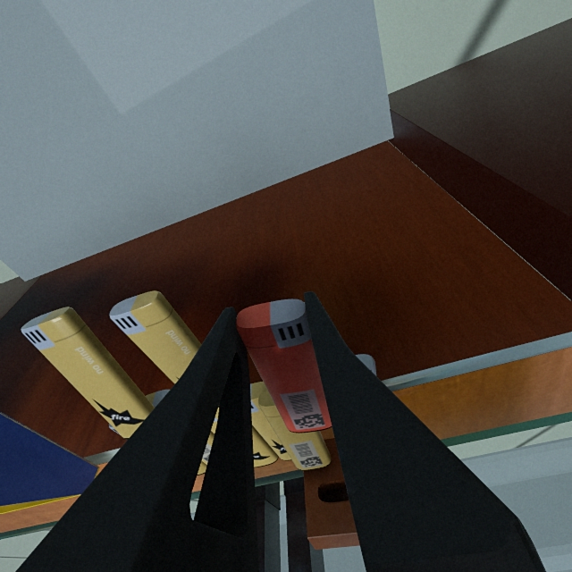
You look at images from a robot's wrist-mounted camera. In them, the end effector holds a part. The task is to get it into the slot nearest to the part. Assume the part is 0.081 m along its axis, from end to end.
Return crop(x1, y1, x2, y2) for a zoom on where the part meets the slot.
crop(190, 250, 470, 530)
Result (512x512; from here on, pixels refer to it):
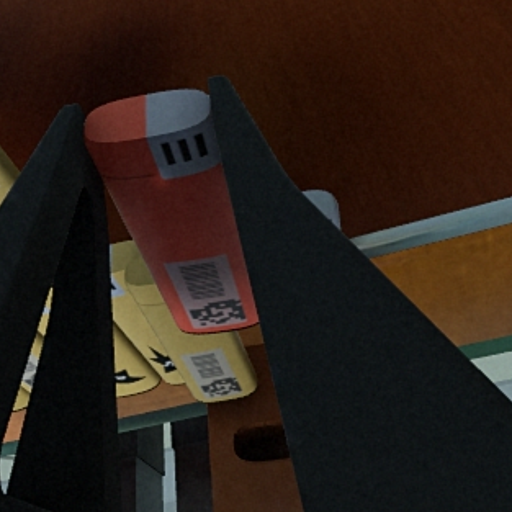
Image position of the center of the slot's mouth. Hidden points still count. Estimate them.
x=269, y=440
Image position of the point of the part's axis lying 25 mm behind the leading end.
x=204, y=267
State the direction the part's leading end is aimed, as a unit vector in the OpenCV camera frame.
[0.22, 0.72, 0.66]
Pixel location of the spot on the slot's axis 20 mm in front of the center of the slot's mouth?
x=261, y=417
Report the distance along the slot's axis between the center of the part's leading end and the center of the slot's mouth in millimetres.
83 mm
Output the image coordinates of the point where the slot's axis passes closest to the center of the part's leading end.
x=225, y=324
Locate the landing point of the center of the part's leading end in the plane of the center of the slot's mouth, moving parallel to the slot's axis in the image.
x=266, y=429
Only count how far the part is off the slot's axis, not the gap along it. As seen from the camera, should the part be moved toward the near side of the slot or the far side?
near
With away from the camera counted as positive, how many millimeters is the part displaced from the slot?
4 mm
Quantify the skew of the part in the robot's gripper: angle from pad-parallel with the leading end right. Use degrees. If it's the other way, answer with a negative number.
1
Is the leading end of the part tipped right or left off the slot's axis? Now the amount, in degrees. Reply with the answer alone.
0°
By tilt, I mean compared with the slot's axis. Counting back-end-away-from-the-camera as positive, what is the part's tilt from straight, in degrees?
-4 degrees
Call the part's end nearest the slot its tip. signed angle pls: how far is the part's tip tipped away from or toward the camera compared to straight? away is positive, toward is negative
+4°
